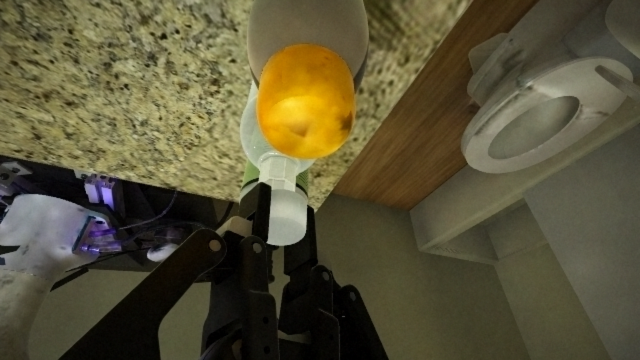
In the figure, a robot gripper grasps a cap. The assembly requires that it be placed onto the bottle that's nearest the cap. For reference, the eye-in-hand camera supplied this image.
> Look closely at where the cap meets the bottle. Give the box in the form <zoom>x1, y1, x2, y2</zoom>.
<zoom>230, 150, 330, 250</zoom>
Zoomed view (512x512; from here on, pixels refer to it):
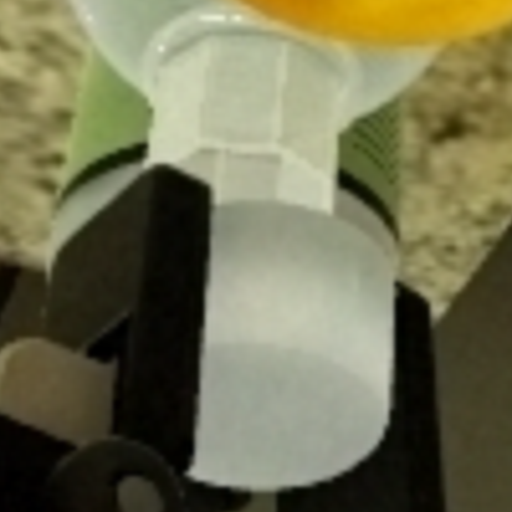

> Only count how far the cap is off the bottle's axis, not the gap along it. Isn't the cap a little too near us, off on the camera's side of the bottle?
Yes

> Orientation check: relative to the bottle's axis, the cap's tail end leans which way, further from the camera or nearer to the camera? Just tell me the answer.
nearer

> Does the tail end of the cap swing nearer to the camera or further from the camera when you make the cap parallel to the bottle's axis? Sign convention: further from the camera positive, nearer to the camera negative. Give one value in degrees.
4.8

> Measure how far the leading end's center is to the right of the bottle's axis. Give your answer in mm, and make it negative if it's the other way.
4.0

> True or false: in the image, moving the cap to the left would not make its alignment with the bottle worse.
True

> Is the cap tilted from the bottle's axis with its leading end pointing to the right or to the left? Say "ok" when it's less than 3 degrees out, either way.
ok
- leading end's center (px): (266, 282)
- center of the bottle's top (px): (240, 198)
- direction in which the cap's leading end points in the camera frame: [-0.02, -0.74, 0.68]

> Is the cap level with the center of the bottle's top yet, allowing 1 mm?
no
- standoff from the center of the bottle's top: 12.6 mm
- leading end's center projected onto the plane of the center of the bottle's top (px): (275, 192)
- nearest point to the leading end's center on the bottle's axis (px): (230, 287)
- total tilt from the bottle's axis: 4.8 degrees
